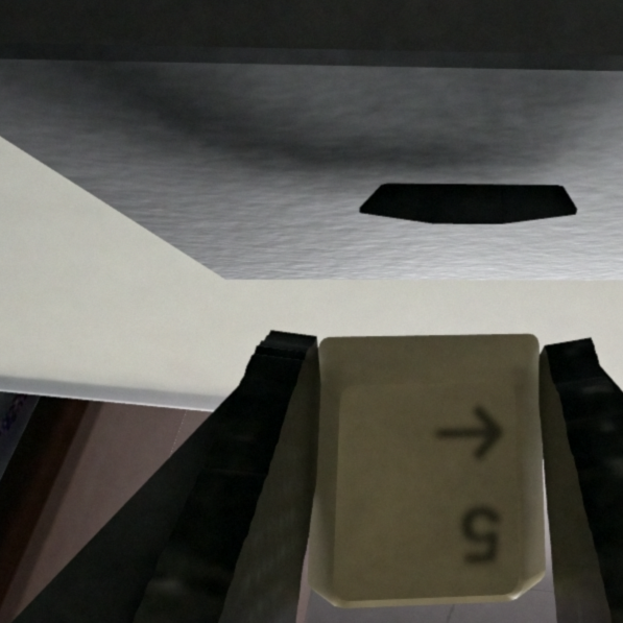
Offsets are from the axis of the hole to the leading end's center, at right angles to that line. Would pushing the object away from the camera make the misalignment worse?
No
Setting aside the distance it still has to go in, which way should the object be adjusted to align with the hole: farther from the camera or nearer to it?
Farther
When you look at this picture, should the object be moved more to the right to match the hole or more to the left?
right
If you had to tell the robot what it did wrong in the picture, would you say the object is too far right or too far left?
I'd say it's too far left.
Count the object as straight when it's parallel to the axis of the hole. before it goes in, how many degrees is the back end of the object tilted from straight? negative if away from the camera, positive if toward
-3°
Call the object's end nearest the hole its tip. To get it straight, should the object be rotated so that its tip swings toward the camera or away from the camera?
Away from the camera
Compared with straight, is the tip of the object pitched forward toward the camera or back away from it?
The tip is pitched forward toward the camera.
